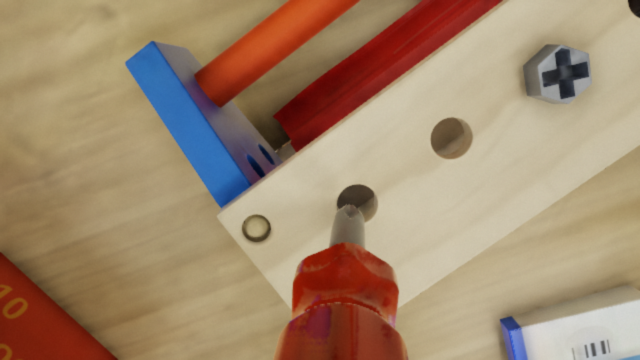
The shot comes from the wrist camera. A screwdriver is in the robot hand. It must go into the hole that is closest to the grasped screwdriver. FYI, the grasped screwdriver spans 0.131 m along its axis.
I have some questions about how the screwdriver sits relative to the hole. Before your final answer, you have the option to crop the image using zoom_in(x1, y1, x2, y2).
zoom_in(310, 150, 420, 260)
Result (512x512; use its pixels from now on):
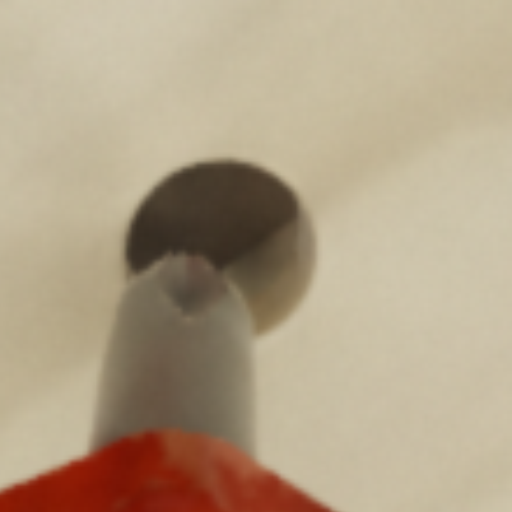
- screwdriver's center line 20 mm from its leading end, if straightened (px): (210, 362)
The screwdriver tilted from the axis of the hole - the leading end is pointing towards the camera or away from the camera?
towards
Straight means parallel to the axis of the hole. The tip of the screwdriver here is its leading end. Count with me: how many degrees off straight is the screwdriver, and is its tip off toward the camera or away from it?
3 degrees, toward the camera.
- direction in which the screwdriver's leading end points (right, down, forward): [0.08, -0.30, 0.95]
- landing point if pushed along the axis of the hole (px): (173, 245)
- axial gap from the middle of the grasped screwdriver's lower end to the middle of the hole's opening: 9 mm
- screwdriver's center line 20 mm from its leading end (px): (177, 388)
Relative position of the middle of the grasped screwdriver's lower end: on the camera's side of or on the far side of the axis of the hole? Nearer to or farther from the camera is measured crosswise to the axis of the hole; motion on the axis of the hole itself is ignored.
camera's side
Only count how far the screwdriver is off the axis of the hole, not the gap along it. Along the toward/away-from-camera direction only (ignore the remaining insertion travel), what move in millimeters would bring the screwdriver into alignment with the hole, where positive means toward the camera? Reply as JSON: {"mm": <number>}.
{"mm": -2}
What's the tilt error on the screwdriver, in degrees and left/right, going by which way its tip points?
7° right
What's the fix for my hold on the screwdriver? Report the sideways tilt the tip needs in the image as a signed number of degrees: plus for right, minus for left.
-7°
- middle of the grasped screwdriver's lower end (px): (183, 277)
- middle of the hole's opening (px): (221, 253)
